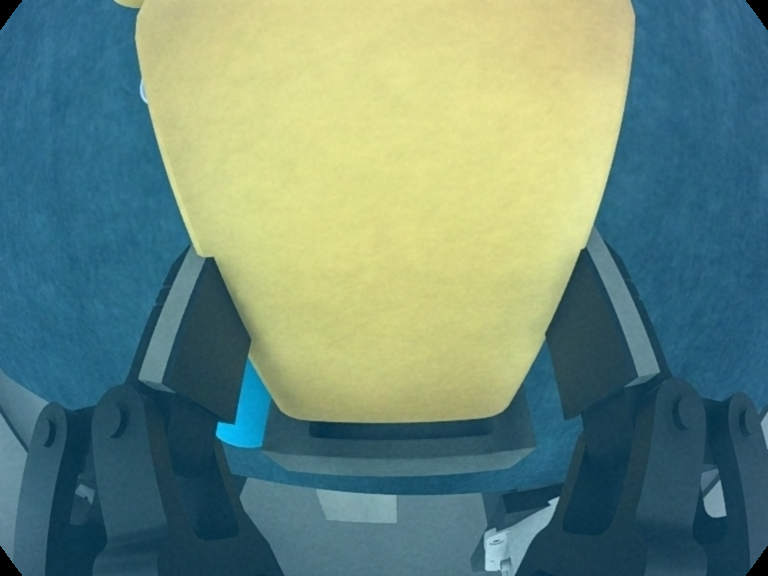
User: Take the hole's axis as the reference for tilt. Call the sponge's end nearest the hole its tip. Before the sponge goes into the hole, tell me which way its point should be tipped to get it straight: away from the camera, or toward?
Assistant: Away

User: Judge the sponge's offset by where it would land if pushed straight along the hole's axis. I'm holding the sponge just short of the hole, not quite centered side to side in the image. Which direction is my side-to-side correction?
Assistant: Rightward.

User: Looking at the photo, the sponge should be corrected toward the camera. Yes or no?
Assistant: No

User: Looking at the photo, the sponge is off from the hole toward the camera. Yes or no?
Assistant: Yes
